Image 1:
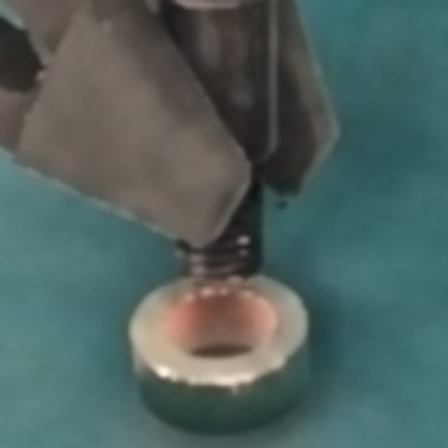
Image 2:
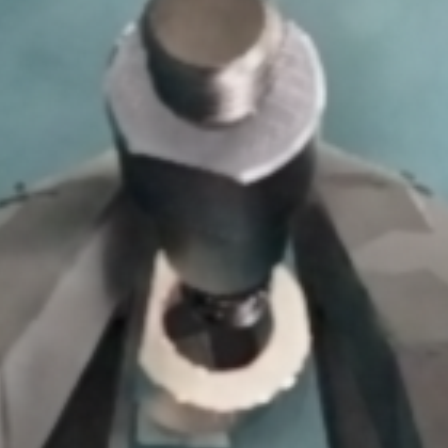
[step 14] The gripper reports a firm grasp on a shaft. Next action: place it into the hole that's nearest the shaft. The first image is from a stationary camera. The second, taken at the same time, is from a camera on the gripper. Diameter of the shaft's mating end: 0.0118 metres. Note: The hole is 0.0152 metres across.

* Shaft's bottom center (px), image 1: (217, 275)
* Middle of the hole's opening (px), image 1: (218, 323)
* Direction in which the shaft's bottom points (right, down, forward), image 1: [0.02, 0.87, 0.48]
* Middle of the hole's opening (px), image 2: (218, 319)
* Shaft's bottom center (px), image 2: (228, 289)
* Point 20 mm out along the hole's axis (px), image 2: (250, 249)
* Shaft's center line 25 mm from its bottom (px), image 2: (223, 213)
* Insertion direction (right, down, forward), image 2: [-0.26, 0.50, 0.83]
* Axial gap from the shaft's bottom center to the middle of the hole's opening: 8.4 mm
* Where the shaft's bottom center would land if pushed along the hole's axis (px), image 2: (215, 317)
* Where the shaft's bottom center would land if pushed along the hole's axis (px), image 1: (221, 322)
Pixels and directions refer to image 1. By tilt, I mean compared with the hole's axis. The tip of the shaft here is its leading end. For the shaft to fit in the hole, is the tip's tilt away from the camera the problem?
No
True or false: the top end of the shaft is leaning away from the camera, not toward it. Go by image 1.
True
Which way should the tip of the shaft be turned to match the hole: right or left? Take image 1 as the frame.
Right
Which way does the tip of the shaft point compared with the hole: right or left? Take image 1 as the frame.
Left
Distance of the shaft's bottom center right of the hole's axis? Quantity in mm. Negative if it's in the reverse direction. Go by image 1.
0.3
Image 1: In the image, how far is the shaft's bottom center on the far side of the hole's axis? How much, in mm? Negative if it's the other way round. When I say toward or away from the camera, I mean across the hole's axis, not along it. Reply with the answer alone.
0.2
